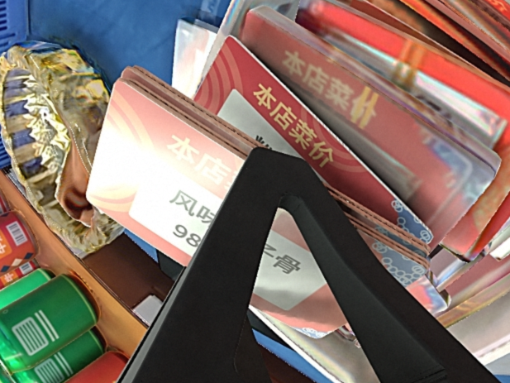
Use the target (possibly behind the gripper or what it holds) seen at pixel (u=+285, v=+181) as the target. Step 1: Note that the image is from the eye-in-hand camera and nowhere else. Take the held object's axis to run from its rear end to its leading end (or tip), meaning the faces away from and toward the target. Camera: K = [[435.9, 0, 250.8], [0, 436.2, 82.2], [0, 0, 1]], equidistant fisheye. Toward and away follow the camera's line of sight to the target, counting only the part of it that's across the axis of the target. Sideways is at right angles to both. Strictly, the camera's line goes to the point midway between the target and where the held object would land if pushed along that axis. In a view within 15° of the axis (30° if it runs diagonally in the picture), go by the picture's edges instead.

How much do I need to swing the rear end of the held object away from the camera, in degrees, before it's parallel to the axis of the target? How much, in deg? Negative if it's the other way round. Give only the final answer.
+2.7

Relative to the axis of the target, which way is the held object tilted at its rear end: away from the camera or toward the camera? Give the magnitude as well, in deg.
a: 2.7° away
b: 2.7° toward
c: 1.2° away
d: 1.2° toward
b

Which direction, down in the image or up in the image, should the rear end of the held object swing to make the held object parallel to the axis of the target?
Up

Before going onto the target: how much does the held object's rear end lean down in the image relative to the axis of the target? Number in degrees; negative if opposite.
+17.9

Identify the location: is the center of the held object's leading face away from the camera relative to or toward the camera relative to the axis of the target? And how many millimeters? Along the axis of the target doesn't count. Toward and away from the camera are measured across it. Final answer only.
Toward, 1.2 mm

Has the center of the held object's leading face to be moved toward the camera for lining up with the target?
No

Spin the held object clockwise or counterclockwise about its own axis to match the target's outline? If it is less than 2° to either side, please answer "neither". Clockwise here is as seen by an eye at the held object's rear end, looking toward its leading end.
Clockwise

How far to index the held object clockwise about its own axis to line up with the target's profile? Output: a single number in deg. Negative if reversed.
+2.4
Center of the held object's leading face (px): (243, 218)
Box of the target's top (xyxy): [172, 30, 438, 304]
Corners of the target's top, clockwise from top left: (227, 30), (438, 237), (331, 304), (172, 135)
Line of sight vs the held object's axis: 51.5°

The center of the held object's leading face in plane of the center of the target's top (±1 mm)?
No
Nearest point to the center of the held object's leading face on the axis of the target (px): (240, 218)
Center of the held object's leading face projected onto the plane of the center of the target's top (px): (288, 181)
